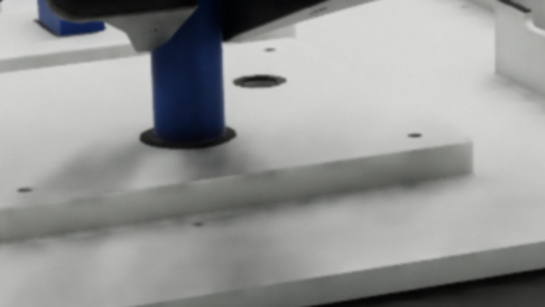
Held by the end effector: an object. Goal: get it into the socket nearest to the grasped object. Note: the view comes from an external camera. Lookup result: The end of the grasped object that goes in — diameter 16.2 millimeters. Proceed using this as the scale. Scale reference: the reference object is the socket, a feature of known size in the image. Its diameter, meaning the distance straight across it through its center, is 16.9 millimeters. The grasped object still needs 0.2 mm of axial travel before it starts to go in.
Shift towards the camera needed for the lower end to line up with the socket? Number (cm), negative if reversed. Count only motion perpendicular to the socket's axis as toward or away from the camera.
0.0
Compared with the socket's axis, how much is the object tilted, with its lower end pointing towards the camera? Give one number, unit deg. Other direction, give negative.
0
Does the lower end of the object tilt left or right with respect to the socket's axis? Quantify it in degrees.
0°
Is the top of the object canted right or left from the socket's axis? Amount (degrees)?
0°
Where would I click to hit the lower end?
(189, 134)
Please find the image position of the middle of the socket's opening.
(188, 135)
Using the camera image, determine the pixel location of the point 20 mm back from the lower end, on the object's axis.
(186, 48)
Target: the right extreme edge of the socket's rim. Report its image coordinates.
(226, 134)
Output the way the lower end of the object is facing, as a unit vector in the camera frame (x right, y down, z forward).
[0.03, 0.96, 0.28]
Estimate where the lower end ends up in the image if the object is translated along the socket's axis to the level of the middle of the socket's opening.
(189, 135)
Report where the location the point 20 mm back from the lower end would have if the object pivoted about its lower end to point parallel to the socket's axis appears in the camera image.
(185, 48)
